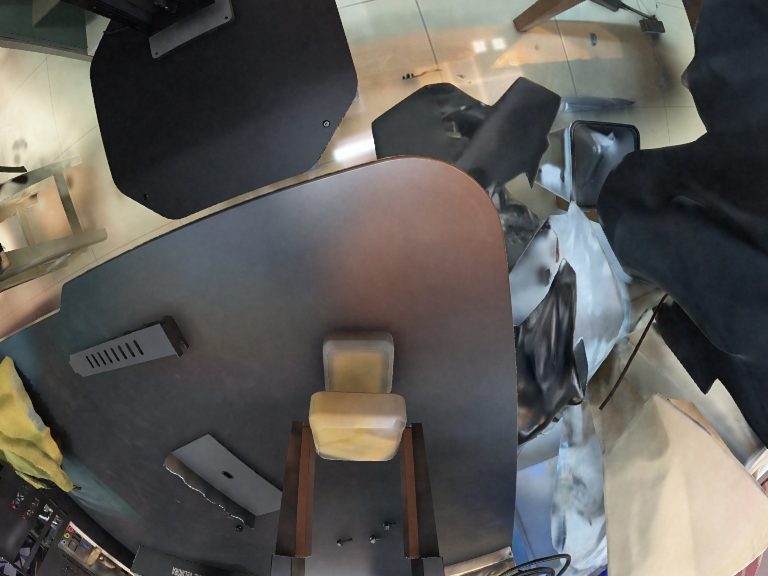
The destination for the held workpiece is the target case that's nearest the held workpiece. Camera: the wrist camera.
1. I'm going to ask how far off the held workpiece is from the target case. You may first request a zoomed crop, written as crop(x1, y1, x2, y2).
crop(270, 270, 480, 480)
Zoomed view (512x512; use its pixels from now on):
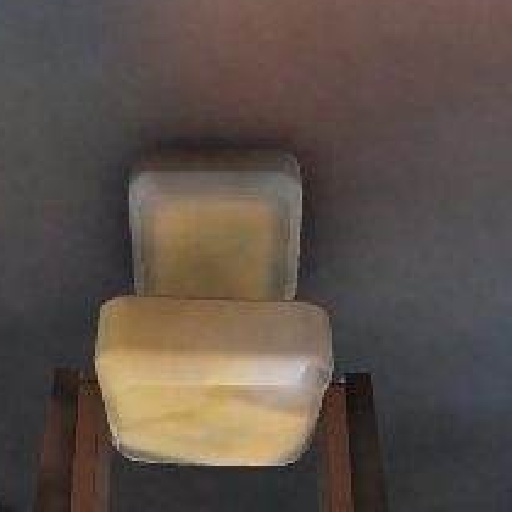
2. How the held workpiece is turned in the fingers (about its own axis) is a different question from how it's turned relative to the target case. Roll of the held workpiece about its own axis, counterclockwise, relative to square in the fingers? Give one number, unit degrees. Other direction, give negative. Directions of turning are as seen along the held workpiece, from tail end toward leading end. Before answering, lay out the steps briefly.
Across its leading end, its midline runs from (106, 349) to (318, 355)
Square in the fingers, that would run from (106, 351) to (319, 354)
So it's rolled about 2° clockwise
Answer: -2
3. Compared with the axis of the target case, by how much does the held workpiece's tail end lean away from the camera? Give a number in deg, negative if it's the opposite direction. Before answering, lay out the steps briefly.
If it were straight, the held workpiece would be seen about 44° from end-on
It's seen about 60° from end-on
Its tail end leans 60 - 44 = 16° away from the camera, so its leading end points toward the camera
Answer: 16
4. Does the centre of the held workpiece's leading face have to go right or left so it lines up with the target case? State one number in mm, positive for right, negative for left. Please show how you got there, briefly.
Leading end at (212, 354), target case at (215, 254)
Gap along the axis ≈ 35.0 mm
Pushed straight on, it lands at (214, 228)
Its miss has a component of 1.2 px left
Scale that way ≈ 5.18 px/mm
Offset = 1.2 / 5.18 = 0.2 mm
Answer: 0.2
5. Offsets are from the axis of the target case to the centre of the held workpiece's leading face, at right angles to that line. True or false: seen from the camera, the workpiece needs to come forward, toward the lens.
False
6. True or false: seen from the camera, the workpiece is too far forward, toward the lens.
True
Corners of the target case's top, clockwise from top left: (135, 188), (295, 190), (288, 312), (142, 311)
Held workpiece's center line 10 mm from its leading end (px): (212, 410)
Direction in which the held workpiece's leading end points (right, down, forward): [-0.04, -0.62, 0.78]
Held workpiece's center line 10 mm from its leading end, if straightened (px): (212, 399)
